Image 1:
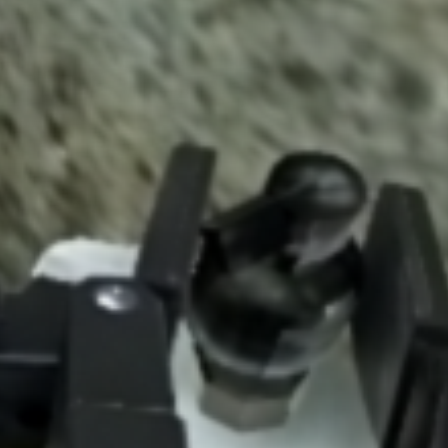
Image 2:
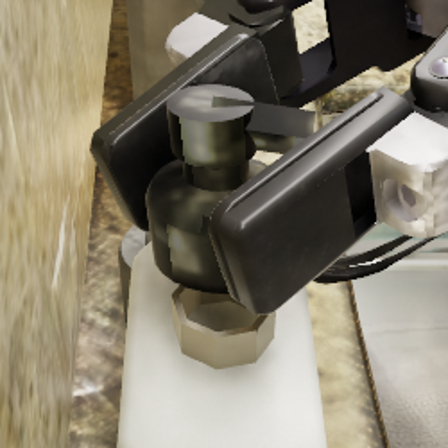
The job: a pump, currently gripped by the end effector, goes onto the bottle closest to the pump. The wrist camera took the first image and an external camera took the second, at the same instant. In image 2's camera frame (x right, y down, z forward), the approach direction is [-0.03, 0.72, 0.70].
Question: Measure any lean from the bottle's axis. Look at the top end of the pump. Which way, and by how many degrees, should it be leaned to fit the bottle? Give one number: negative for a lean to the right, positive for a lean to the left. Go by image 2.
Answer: -4°
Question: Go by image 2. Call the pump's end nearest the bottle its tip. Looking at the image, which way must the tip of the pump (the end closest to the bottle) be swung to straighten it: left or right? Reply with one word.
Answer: left
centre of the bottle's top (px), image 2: (223, 299)
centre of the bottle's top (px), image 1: (253, 354)
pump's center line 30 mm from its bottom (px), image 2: (209, 104)
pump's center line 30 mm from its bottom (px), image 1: (317, 185)
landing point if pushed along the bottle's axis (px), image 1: (255, 355)
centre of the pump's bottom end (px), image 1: (263, 315)
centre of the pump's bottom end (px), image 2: (223, 256)
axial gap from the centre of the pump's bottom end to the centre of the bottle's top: 11 mm
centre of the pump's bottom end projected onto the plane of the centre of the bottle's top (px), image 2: (223, 297)
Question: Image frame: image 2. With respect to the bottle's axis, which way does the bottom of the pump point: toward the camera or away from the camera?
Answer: toward
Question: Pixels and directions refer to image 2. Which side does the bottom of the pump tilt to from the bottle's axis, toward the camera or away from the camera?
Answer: toward
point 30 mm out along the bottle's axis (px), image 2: (223, 171)
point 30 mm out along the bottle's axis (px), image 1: (277, 229)
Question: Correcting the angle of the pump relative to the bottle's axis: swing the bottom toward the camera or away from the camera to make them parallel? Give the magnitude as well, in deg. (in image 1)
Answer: 0 degrees
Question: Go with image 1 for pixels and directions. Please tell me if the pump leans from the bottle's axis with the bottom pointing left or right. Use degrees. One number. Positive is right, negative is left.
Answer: -7
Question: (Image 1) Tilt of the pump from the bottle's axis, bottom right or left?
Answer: left
